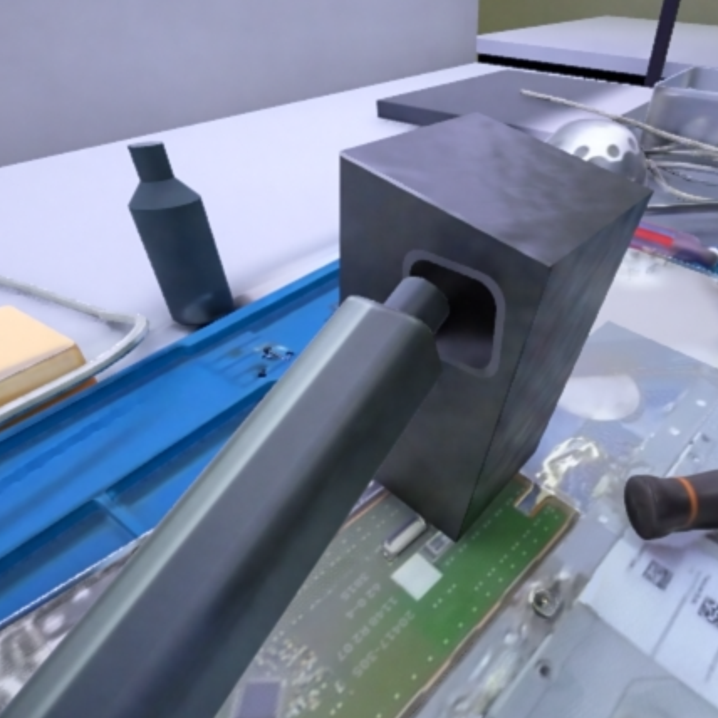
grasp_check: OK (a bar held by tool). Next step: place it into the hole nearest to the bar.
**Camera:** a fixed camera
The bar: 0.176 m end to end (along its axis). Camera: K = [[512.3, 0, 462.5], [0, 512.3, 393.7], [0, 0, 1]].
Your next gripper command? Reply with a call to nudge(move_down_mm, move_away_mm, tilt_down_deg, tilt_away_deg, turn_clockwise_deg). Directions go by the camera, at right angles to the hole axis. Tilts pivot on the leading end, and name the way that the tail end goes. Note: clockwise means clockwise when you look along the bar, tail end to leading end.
nudge(5.0, 0.4, -18, -9, 0)
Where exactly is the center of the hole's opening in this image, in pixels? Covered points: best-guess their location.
x=450, y=316
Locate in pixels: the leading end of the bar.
x=426, y=297
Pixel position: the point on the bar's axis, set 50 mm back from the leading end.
x=232, y=558
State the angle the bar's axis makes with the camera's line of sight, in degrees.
59 degrees
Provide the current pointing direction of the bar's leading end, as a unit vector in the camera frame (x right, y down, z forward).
[0.48, -0.77, 0.42]
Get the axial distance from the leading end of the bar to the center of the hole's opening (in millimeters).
2.8 mm
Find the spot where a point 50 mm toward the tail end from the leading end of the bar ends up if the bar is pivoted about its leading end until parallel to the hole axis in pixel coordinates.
x=142, y=471
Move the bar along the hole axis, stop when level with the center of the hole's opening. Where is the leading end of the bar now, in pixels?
x=436, y=290
